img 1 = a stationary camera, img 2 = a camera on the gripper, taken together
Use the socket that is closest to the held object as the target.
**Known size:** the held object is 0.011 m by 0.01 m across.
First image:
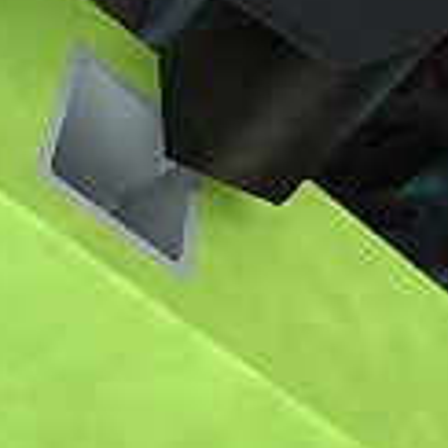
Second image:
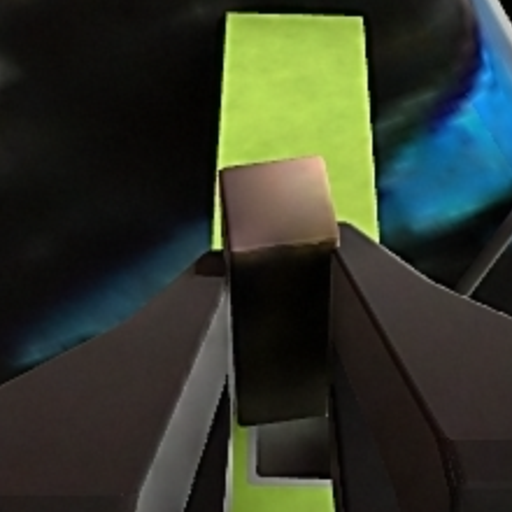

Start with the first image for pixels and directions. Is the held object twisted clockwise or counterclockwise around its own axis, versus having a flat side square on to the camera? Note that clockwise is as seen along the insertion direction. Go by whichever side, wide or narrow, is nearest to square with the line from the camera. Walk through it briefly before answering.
Across its leading end, its midline runs from (157,105) to (271,156)
Square to the camera, that would run from (164,85) to (268,178)
So it's rolled about 31° counterclockwise
=> Counterclockwise

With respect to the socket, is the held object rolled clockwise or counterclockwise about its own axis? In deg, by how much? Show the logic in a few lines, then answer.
Across its leading end, its midline runs from (157,105) to (271,156)
Matched to the socket, that would run from (157,98) to (272,163)
So it's rolled about 9° counterclockwise
=> 9° counterclockwise

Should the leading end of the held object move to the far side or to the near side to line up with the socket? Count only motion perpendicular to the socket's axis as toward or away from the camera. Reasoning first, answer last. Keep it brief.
The first image: leading end at (216,131), socket at (128,156)
The second image: leading end at (277,382), socket at (307,434)
Let g be the gap along the axis, d the offset away from the first image's camera, and s the offset downward in the first image
s ≈ 2.3 mm
In the first image it looks 5.9 mm out along the axis: 0.84 g + 0.54 d - 0.01 s = 5.9
In the second image it looks -4.1 mm across the axis (right is positive): -0.92 d + 0.39 s = -4.1
Solving: g = 3.6 mm, d = 5.4 mm
=> Near side

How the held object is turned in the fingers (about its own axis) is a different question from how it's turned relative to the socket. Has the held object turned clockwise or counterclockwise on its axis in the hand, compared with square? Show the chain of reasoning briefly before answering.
Across its leading end, its midline runs from (157,105) to (271,156)
Square in the fingers, that would run from (157,99) to (272,162)
So it's rolled about 8° counterclockwise
=> Counterclockwise

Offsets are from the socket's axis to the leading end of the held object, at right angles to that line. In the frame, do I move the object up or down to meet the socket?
up

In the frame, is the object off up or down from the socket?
down

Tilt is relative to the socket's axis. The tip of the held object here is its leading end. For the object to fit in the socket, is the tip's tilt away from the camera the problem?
Yes

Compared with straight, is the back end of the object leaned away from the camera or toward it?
Toward the camera

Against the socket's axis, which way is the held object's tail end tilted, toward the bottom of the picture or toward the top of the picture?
Up

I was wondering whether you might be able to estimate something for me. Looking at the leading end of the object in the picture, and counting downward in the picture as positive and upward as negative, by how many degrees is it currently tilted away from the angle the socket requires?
+10°

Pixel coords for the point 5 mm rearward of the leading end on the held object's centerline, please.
(257,85)

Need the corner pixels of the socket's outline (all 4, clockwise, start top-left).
(81,55), (194,145), (179,266), (48,170)

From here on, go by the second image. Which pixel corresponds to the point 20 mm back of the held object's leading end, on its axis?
(277,301)

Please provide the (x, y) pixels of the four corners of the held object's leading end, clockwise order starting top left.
(227,350), (315,337), (329,416), (238,430)

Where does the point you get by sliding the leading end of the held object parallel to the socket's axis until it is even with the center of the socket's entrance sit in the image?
(276,400)

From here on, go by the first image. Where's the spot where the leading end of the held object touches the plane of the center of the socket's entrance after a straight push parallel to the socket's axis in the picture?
(181,157)
